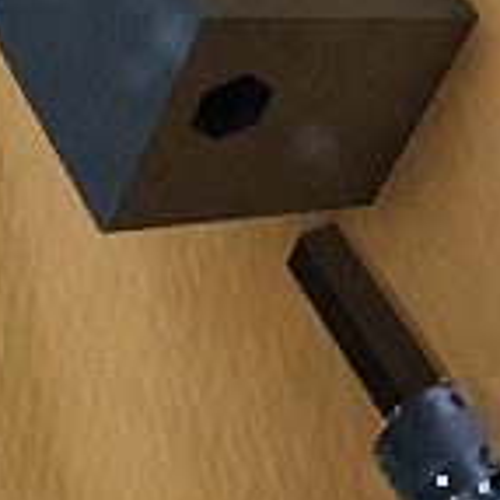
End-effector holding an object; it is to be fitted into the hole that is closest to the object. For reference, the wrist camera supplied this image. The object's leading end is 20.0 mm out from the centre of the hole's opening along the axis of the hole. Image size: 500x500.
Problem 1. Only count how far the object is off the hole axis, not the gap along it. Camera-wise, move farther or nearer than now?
Farther
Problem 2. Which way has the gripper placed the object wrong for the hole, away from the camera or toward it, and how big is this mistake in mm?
Toward the camera, 2.1 mm.
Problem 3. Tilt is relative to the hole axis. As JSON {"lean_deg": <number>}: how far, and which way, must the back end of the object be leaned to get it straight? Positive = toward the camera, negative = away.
{"lean_deg": -4.4}
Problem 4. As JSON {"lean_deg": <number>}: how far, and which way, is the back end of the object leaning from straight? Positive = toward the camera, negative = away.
{"lean_deg": 4.4}
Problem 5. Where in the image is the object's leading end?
(316, 242)
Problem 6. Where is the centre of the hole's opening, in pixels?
(232, 107)
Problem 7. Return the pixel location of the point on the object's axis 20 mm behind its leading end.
(420, 400)
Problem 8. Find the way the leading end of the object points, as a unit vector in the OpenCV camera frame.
[-0.54, -0.63, 0.56]
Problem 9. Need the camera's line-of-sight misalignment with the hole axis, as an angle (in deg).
53.1 degrees
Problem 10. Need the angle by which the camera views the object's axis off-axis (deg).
54.5 degrees
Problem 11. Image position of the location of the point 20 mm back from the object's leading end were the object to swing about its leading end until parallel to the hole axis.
(423, 408)
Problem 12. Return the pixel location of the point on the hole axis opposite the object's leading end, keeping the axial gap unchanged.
(325, 250)
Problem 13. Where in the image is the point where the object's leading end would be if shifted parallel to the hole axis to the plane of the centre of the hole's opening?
(222, 98)
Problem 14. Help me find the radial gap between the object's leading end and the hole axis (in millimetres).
2.2 mm
